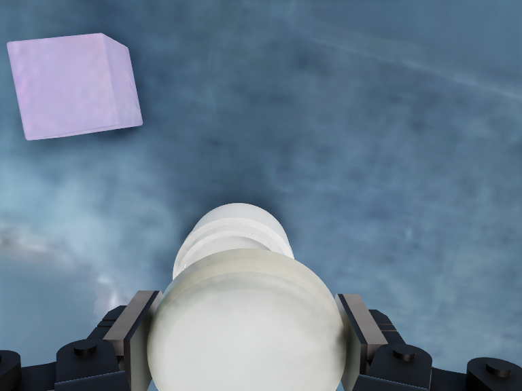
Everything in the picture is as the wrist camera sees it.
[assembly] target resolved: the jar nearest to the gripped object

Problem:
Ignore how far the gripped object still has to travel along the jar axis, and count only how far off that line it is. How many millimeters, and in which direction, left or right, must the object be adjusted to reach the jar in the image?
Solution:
6.0 mm, left
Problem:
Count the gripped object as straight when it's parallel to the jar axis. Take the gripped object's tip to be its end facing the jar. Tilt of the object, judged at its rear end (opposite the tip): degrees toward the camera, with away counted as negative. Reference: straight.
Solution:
-7°
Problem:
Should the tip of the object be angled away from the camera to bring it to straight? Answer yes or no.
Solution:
yes
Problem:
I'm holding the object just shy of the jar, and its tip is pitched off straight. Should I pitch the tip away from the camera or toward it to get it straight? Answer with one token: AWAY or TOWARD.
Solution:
AWAY
